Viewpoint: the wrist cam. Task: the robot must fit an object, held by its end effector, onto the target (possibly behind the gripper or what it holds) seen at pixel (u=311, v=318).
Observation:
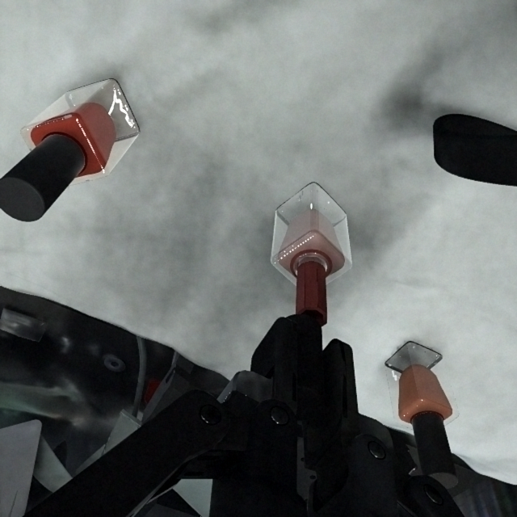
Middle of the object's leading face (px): (299, 330)
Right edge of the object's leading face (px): (322, 330)
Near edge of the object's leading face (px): (299, 313)
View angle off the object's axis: 42°
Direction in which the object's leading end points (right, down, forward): [0.09, -0.55, 0.83]
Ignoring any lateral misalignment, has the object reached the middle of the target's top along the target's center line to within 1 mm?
No
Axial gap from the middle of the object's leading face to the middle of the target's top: 3 mm
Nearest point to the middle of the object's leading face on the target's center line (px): (311, 325)
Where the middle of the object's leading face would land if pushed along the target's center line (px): (299, 324)
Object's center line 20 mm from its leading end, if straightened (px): (298, 372)
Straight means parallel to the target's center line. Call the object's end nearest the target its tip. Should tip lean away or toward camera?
toward
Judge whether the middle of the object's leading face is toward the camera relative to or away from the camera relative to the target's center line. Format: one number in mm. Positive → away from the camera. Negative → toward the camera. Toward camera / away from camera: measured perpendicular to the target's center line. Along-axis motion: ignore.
3
